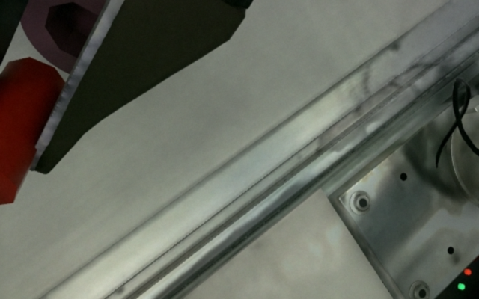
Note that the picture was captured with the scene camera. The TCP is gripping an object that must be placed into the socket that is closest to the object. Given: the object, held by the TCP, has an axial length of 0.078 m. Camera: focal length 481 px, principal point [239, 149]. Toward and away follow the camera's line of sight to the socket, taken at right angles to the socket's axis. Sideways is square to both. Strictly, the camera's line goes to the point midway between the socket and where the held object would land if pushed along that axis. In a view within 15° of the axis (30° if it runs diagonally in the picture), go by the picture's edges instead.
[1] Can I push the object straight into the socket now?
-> Not yet. Tilt the object's tail end 4° left and 5° farther from the camera, pivoting on its leading end. Shift the object 2 mm right. Then push it straight in.
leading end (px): [36, 81]
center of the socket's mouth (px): [79, 33]
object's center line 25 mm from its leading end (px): [4, 139]
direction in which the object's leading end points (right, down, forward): [0.07, -0.73, 0.68]
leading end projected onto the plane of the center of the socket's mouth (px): [74, 30]
